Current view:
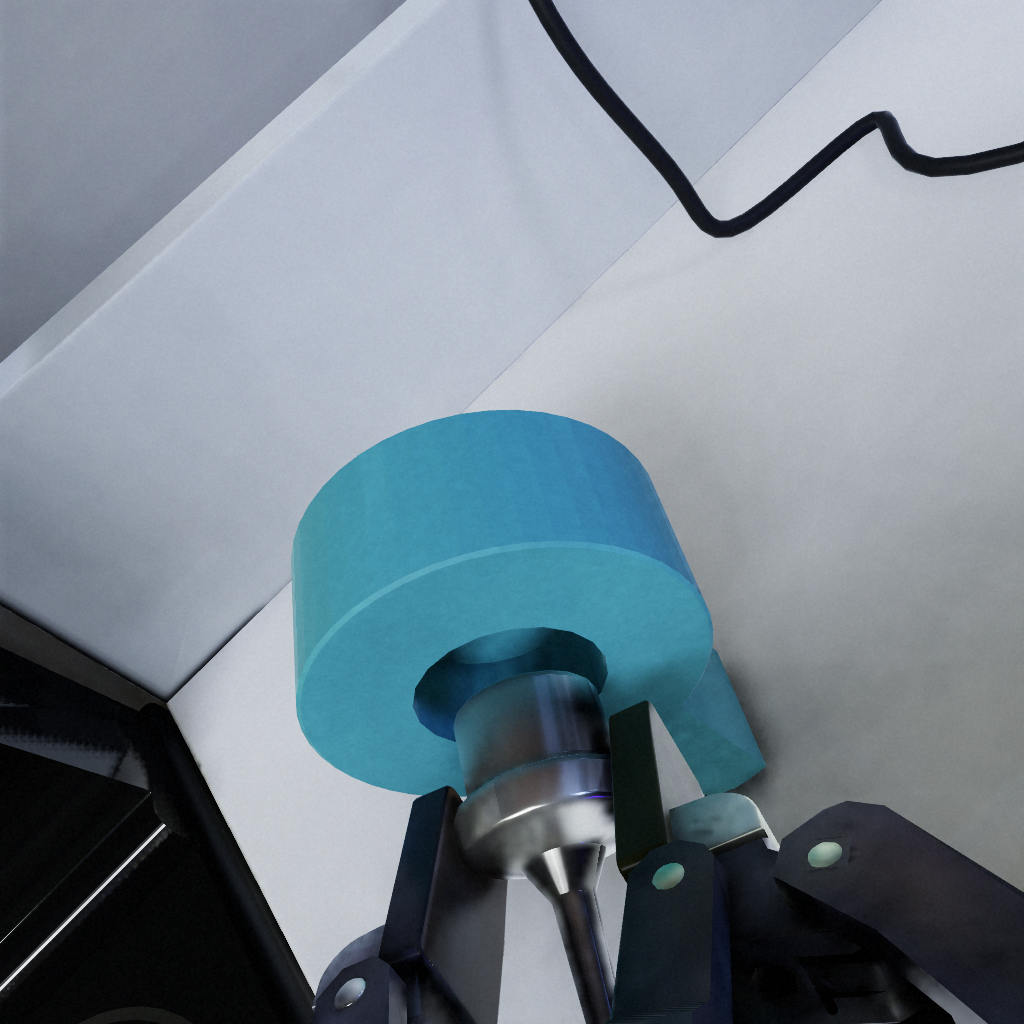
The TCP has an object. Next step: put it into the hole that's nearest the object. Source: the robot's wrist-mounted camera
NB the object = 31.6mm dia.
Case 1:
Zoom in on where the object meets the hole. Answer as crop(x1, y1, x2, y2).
crop(270, 424, 870, 1024)
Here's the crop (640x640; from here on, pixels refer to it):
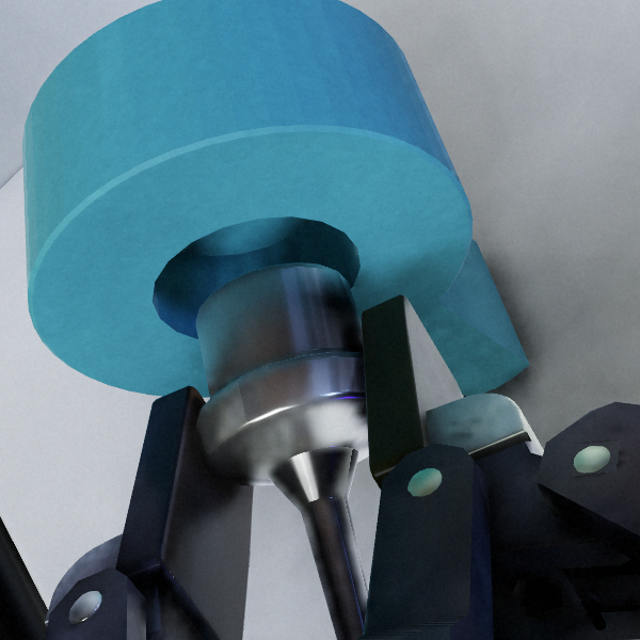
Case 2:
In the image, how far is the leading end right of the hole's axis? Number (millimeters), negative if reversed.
1.6
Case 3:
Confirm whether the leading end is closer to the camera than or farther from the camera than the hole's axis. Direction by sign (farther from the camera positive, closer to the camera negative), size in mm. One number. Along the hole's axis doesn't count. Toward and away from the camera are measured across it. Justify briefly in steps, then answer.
Leading end at (271, 301), hole at (257, 283)
Gap along the axis ≈ 2.3 mm
Pushed straight in, it lands at (269, 289)
Its miss has a component of 8.4 px farther from the camera
Scale that way ≈ 3.36 px/mm
Offset = 8.4 / 3.36 = 2.5 mm
So: 2.5
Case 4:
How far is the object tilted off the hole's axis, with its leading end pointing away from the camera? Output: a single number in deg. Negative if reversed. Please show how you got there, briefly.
Leading end at (271, 301)
30 mm back along its center line: (318, 483)
If it were straight, that would be at (313, 477)
The difference has a component of 8.2 px farther from the camera
At about 2.83 px/mm, that's 8.2 / 2.83 = 2.9 mm
Its rear end leans asin(2.9 / 30) = 6° that way, so its leading end points closer to the camera
So: -6
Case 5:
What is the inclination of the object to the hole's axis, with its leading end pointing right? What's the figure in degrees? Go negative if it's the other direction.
-1
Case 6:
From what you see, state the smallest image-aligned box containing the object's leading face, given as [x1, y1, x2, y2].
[194, 259, 347, 339]
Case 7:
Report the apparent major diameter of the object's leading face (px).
157 px
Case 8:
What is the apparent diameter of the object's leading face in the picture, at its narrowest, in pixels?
72 px
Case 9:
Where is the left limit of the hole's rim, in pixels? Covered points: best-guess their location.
(154, 309)
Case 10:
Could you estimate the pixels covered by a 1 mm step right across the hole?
6.1
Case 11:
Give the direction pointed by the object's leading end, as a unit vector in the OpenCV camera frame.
[-0.22, -0.75, 0.62]
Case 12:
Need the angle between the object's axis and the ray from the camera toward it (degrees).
63 degrees
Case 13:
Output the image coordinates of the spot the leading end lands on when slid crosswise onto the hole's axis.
(260, 295)
